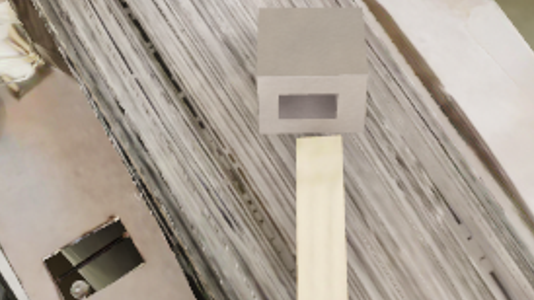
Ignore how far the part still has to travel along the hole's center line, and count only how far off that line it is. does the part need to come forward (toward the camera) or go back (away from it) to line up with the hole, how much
forward, 12 mm
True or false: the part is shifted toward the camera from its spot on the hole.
False
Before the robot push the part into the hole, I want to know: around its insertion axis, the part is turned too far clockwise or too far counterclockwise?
Too far counterclockwise
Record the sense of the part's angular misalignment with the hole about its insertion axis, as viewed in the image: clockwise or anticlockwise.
anticlockwise
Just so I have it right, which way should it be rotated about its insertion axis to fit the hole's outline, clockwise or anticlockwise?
Clockwise
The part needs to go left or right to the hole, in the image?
Left
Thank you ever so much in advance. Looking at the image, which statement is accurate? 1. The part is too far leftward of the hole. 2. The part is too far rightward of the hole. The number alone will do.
2
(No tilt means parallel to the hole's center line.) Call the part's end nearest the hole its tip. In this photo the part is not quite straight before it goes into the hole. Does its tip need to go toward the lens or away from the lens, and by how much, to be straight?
Away from the lens, 12°
